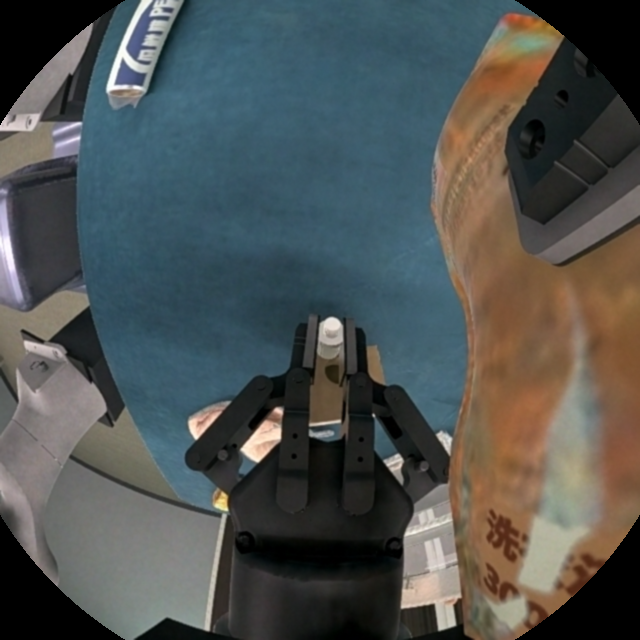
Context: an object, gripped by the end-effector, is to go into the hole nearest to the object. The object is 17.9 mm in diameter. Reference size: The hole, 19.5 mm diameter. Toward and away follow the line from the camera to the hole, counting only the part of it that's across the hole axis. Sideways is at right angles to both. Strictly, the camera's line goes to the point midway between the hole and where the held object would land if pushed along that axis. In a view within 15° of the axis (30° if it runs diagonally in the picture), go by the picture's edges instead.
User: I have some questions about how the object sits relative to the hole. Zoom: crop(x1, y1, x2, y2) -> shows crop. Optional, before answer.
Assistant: crop(270, 280, 380, 390)
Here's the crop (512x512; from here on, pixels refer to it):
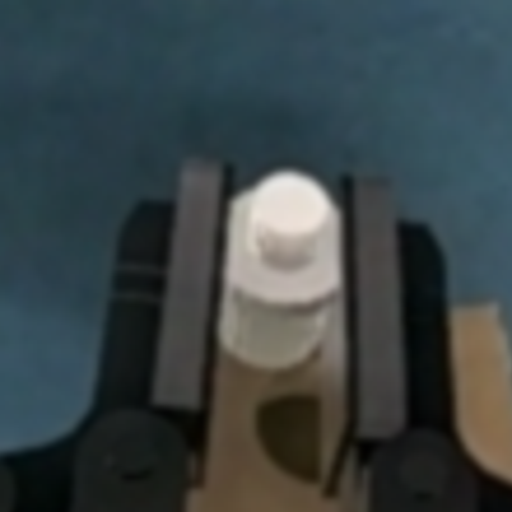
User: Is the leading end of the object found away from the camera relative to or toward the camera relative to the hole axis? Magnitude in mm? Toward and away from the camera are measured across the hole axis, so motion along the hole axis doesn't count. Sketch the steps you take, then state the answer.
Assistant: Leading end at x=269, y=324, hole at x=319, y=421
Gap along the axis ≈ 16.8 mm
Pushed straight in, it lands at x=251, y=364
Its miss has a component of 17.5 px away from the camera
Scale that way ≈ 6.24 px/mm
Offset = 17.5 / 6.24 = 2.8 mm
Final answer: away, 2.8 mm
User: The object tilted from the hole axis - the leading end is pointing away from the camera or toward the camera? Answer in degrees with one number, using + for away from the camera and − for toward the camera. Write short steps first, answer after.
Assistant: Leading end at x=269, y=324
20 mm back along its center line: x=283, y=241
If it were straight, that would be at x=294, y=265
The difference has a component of 17.4 px away from the camera
At about 7.27 px/mm, that's 17.4 / 7.27 = 2.4 mm
Its rear end leans asin(2.4 / 20) = 7° that way, so its leading end points toward the camera
Final answer: -7
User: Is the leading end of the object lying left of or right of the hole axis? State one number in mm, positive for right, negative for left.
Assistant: -13.0
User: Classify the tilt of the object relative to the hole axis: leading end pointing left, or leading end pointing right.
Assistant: right
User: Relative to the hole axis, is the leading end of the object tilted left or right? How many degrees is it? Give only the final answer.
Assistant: right, 8 deg
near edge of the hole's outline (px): x=289, y=476
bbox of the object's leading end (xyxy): [215, 279, 322, 371]
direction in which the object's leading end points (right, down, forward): [-0.07, 0.61, 0.79]
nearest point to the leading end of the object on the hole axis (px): x=343, y=386
